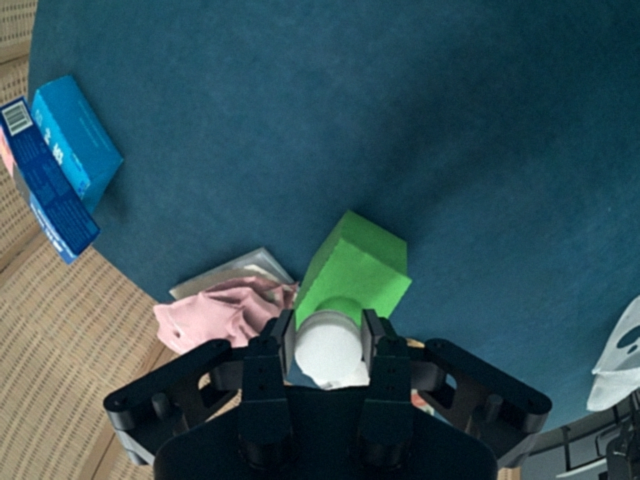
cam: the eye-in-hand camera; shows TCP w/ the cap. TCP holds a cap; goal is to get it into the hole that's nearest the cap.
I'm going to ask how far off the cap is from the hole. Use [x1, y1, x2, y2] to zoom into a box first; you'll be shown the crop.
[260, 250, 390, 380]
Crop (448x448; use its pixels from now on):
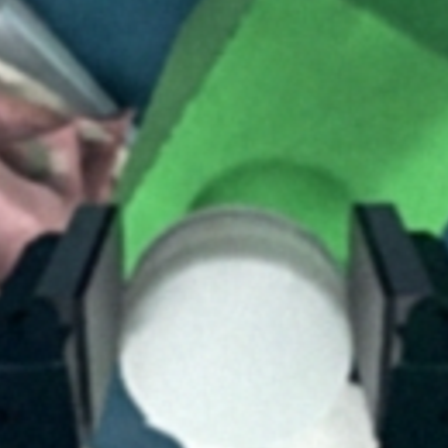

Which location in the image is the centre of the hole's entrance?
(274, 248)

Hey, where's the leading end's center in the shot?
(236, 307)

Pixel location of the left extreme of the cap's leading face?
(124, 311)

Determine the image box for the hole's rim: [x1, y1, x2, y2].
[177, 156, 370, 333]

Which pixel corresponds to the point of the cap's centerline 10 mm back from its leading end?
(236, 333)

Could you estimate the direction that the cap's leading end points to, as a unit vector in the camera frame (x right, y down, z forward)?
[0.03, -0.09, 1.00]

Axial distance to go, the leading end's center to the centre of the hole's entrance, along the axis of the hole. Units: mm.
31.4 mm

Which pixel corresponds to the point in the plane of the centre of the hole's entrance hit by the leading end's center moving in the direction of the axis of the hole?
(236, 239)

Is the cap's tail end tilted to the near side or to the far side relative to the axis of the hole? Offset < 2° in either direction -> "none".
none

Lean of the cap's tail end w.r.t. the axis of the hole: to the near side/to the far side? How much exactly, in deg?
0°

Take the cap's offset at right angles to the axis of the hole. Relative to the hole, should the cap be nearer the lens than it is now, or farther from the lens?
Farther
